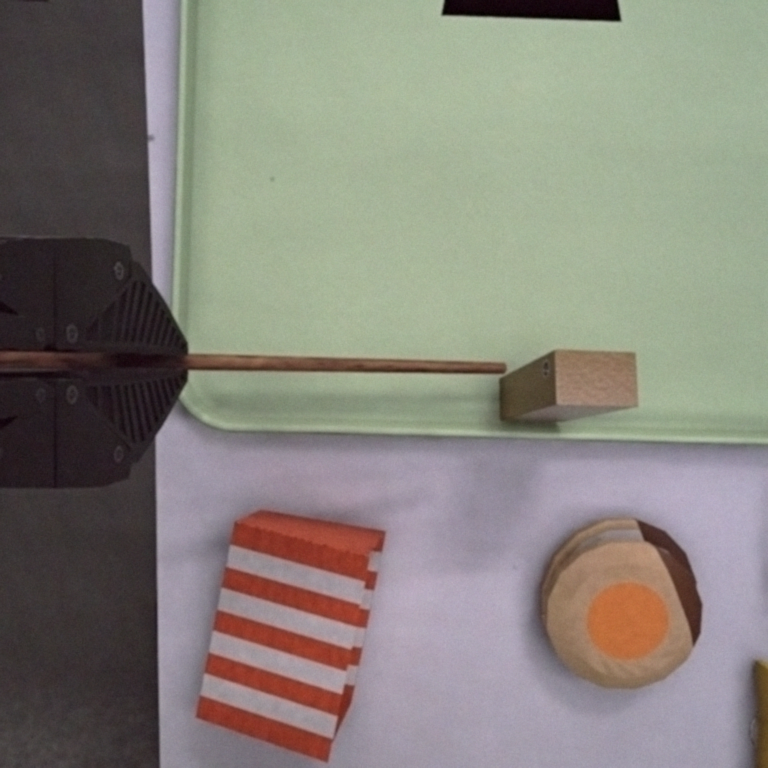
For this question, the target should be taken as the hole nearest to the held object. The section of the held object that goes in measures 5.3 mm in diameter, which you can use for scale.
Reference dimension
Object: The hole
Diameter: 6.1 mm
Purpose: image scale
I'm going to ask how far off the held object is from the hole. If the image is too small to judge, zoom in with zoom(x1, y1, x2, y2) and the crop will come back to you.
zoom(430, 290, 570, 430)
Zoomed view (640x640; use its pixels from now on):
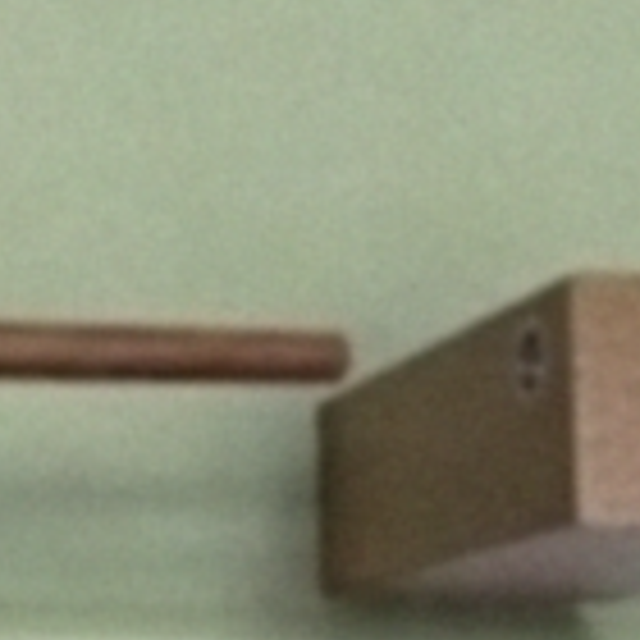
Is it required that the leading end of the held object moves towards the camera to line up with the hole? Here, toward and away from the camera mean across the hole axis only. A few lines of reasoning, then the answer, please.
Leading end at (341, 358), hole at (529, 360)
Gap along the axis ≈ 14.7 mm
Pushed straight in, it lands at (495, 363)
Its miss has a component of 34.0 px away from the camera
Scale that way ≈ 4.13 px/mm
Offset = 34.0 / 4.13 = 8.2 mm
So: yes
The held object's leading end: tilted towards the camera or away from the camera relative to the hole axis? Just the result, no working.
away
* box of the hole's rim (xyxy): [516, 326, 542, 394]
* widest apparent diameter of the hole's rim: 68 px
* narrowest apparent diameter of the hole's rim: 26 px
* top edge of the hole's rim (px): (530, 326)
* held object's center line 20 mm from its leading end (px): (144, 354)
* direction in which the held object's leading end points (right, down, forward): [0.95, 0.01, 0.30]
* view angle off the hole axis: 68°
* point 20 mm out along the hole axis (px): (313, 352)
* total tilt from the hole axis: 11°
